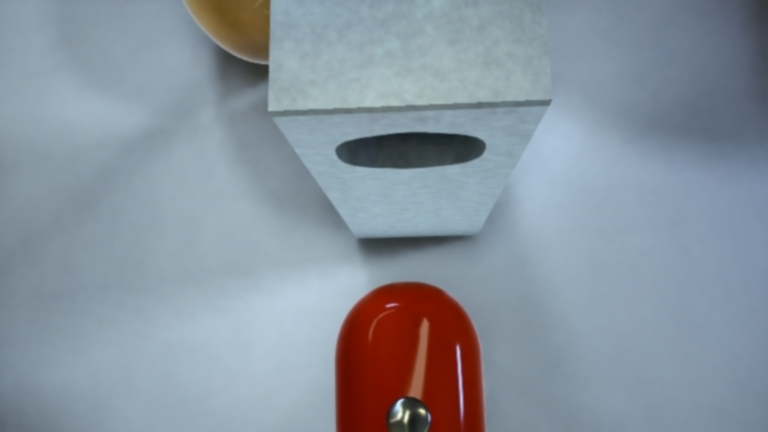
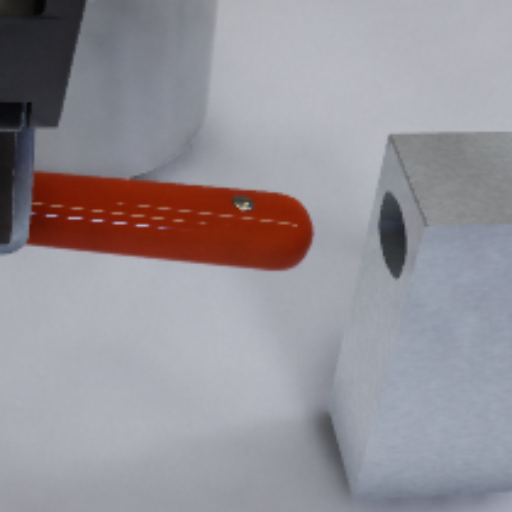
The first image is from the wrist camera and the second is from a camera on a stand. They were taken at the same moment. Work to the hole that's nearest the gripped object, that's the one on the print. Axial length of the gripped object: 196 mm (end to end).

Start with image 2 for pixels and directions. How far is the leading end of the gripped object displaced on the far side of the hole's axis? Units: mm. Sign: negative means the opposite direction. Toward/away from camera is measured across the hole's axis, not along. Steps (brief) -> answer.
Image 2: leading end at (310, 235), hole at (392, 234)
Image 1: leading end at (405, 283), hole at (410, 152)
Let g be the gap along the axis, d the offset away from image 2's camera, and s the offset downward in image 2
s ≈ -0.5 mm
In image 2 it looks 16.9 mm out along the axis: 0.95 g + 0.3 d = 16.9
In image 1 it looks -1.1 mm across the axis (right is positive): -0.75 d + 0.66 s = -1.1
Solving: g = 17.5 mm, d = 1.0 mm
=> 1.0
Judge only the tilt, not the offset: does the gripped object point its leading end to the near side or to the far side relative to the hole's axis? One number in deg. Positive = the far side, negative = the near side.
6
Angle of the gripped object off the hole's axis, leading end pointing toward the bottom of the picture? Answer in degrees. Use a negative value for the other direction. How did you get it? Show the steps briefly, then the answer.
Leading end at (310, 235)
50 mm back along its center line: (76, 213)
If it were straight, that would be at (73, 241)
The difference has a component of 27.1 px toward the top of the picture
At about 4.95 px/mm, that's 27.1 / 4.95 = 5.5 mm
Its rear end leans asin(5.5 / 50) = 6° that way, so its leading end points toward the bottom of the picture
=> 6
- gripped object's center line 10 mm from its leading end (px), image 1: (408, 363)
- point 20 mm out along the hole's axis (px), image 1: (414, 303)
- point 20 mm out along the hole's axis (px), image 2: (299, 237)
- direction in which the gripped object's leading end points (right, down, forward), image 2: [0.97, 0.06, 0.25]
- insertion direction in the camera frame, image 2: [0.99, -0.04, 0.13]
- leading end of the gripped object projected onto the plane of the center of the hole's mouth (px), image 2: (390, 232)
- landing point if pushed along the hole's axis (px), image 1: (402, 153)
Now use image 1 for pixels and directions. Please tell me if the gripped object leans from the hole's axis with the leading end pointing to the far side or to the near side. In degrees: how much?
9° to the far side
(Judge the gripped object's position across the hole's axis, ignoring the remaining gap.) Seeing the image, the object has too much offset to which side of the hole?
The left
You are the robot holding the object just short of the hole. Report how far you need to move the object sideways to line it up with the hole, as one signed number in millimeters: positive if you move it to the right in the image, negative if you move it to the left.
+1.1 mm
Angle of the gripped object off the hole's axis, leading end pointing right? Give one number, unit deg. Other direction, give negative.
-1
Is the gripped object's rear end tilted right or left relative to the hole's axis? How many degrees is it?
1° right
